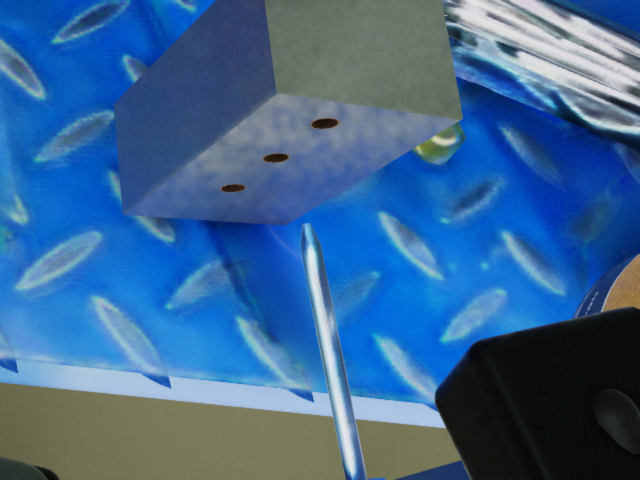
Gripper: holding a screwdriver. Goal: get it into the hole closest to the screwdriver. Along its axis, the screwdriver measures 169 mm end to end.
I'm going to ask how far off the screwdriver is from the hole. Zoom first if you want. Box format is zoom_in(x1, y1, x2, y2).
zoom_in(190, 130, 430, 370)
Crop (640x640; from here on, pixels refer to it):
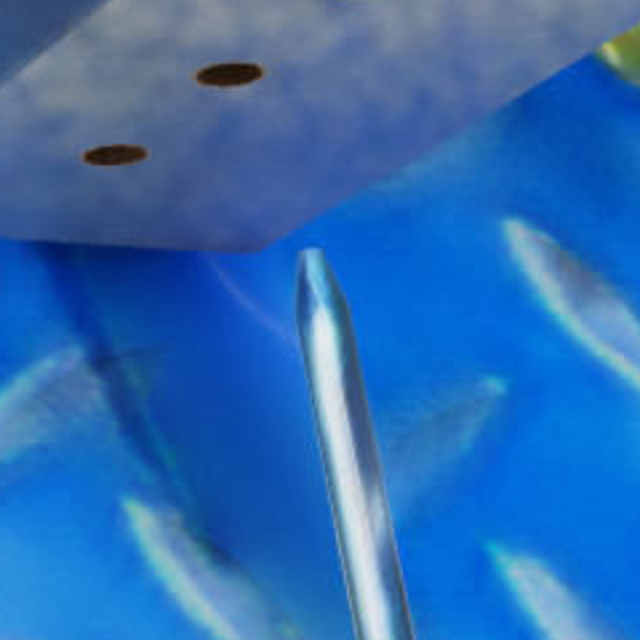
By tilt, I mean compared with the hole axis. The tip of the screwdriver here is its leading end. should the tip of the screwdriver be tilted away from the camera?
yes
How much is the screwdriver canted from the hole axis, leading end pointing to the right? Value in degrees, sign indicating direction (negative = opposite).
-4
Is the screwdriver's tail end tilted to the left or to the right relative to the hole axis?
right
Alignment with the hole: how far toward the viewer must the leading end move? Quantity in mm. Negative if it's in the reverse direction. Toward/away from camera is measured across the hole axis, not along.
5
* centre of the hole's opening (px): (229, 75)
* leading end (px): (309, 249)
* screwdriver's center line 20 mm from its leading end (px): (347, 441)
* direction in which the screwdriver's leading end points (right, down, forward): [-0.20, -0.98, 0.08]
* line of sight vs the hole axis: 69 degrees
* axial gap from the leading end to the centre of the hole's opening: 18 mm
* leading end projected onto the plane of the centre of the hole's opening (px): (287, 83)
